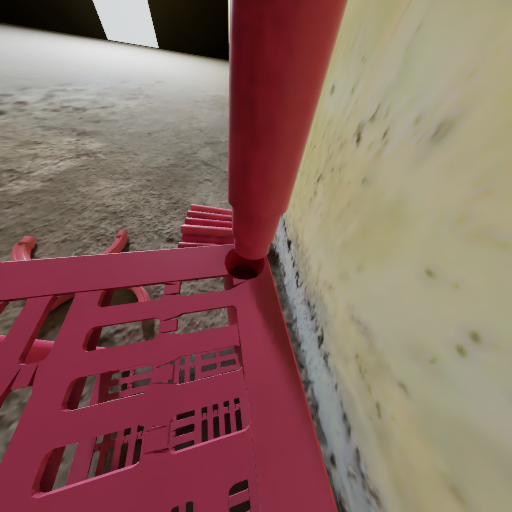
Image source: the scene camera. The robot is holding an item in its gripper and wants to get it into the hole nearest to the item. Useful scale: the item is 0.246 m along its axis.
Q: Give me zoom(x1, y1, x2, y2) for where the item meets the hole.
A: zoom(120, 120, 350, 350)
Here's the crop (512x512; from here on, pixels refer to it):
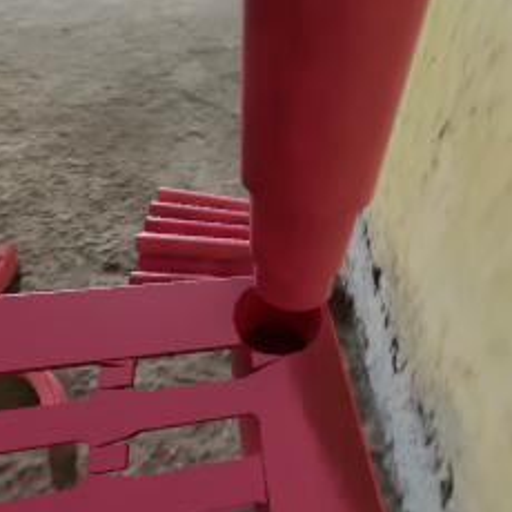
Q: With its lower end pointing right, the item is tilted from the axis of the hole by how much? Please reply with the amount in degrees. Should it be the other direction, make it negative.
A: 0
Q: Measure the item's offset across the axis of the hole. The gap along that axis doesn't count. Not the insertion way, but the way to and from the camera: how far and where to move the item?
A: 4.5 mm closer to the camera
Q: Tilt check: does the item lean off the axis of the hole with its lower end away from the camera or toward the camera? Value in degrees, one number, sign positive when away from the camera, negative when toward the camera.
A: -13
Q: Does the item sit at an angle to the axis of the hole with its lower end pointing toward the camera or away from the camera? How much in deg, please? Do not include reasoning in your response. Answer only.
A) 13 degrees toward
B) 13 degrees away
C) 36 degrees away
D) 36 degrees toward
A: A
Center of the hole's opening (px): (278, 315)
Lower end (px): (292, 284)
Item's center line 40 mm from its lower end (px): (322, 85)
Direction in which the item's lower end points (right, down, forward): [-0.13, 0.73, 0.67]
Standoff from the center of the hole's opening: 7.2 mm
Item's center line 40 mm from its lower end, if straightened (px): (320, 108)
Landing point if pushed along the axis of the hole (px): (290, 301)
